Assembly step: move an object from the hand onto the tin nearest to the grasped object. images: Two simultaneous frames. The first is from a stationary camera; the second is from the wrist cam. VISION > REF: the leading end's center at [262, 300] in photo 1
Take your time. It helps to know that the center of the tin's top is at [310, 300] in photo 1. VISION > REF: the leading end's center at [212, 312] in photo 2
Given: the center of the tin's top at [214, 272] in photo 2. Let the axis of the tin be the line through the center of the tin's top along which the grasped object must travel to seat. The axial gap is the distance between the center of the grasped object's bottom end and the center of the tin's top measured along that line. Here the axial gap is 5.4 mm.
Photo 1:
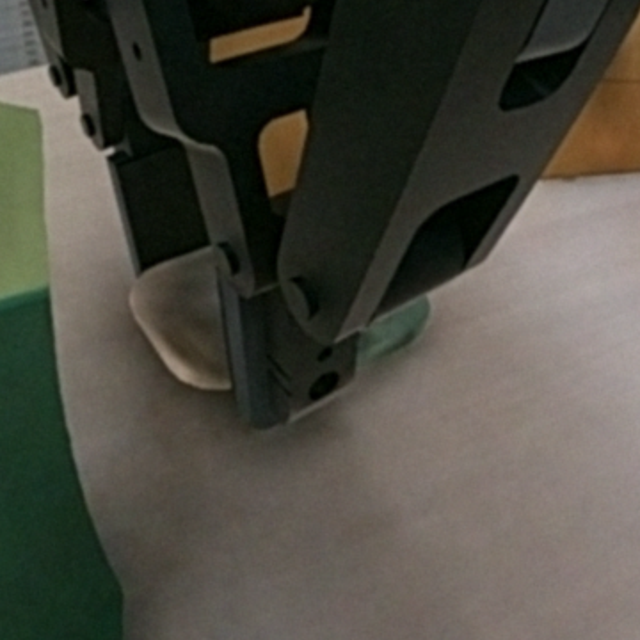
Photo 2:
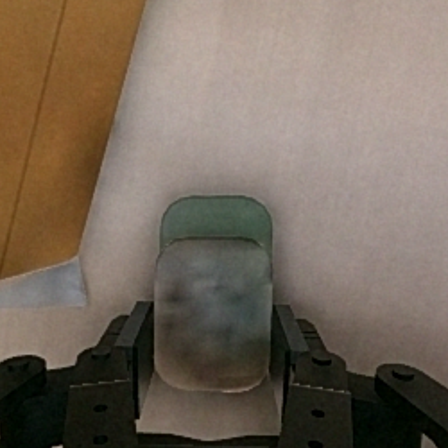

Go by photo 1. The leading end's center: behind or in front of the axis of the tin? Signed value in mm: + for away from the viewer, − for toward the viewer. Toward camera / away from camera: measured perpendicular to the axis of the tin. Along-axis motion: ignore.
-7.0
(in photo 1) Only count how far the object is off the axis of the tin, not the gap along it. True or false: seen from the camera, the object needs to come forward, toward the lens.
False
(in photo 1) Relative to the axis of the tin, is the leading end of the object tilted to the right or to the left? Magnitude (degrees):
0°
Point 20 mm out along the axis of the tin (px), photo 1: [314, 227]
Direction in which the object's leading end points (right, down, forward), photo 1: [0.04, 0.70, 0.71]
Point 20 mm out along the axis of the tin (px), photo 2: [213, 286]
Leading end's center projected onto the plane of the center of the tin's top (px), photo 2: [212, 308]
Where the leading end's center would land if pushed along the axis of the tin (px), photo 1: [262, 319]
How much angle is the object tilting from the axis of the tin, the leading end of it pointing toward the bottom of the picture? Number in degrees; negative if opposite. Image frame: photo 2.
0
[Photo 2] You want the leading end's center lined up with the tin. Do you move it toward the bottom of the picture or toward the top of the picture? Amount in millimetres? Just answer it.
12.7 mm up
